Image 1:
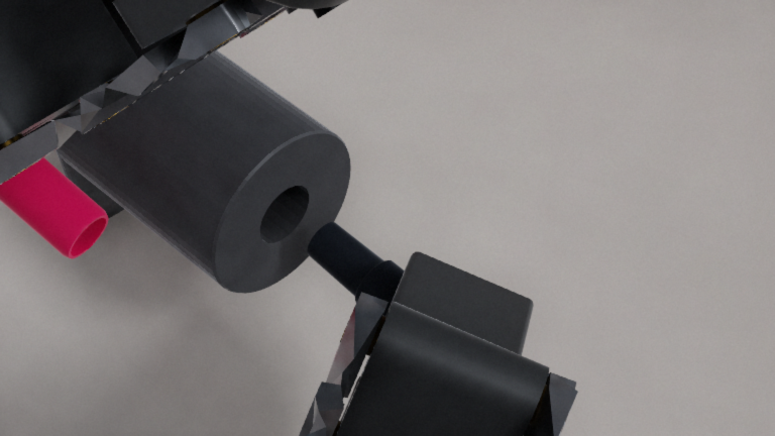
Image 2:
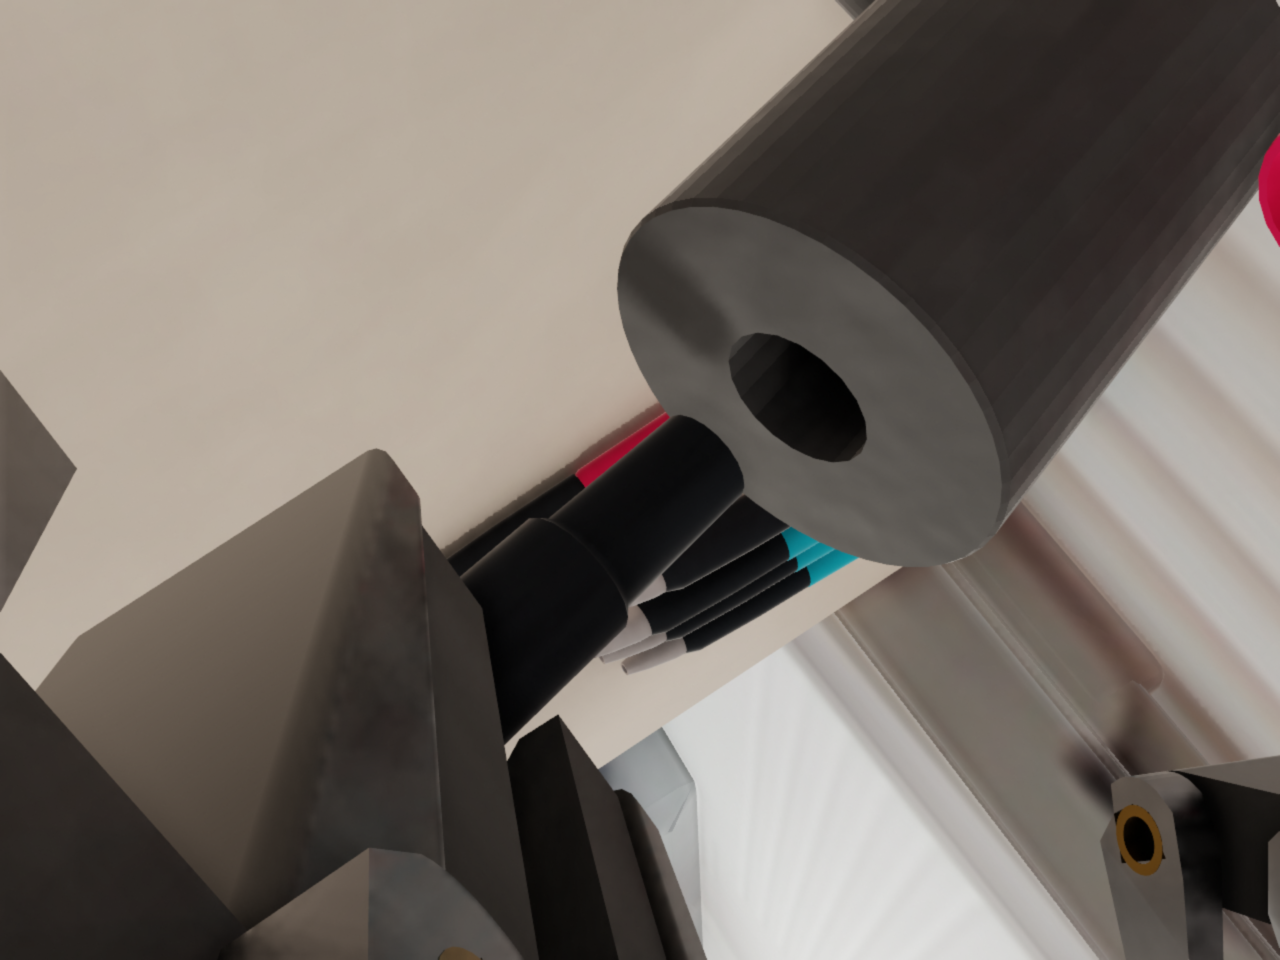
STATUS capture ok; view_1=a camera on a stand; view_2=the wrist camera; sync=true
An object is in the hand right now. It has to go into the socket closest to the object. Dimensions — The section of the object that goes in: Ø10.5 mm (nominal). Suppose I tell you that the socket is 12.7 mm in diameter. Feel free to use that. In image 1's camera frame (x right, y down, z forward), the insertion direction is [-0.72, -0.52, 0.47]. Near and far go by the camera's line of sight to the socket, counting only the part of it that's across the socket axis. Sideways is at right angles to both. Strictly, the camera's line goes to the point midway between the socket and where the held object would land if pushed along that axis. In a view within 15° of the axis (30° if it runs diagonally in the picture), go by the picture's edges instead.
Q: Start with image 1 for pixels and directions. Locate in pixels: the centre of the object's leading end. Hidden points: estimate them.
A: (322, 239)
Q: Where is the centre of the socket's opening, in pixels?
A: (284, 214)
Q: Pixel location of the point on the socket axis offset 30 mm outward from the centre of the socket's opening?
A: (399, 300)
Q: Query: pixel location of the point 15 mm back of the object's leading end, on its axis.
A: (378, 286)
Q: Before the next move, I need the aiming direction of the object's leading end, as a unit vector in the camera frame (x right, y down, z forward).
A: [-0.71, -0.57, 0.41]
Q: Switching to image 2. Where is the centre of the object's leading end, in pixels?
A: (703, 457)
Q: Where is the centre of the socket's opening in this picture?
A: (796, 399)
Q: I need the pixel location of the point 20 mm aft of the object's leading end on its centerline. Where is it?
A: (514, 629)
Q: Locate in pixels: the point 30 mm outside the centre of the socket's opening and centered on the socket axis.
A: (541, 680)
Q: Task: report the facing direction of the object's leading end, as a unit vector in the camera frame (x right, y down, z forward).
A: [0.68, -0.60, 0.43]
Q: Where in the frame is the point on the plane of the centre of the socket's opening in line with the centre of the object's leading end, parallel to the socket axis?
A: (766, 389)
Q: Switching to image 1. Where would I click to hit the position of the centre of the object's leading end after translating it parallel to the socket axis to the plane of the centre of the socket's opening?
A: (292, 216)
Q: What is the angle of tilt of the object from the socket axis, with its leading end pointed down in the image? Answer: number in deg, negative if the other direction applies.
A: -2.6
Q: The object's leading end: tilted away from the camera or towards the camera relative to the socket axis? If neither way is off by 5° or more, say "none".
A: none
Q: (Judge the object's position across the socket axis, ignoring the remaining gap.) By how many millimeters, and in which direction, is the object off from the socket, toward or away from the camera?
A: 3 mm away from the camera
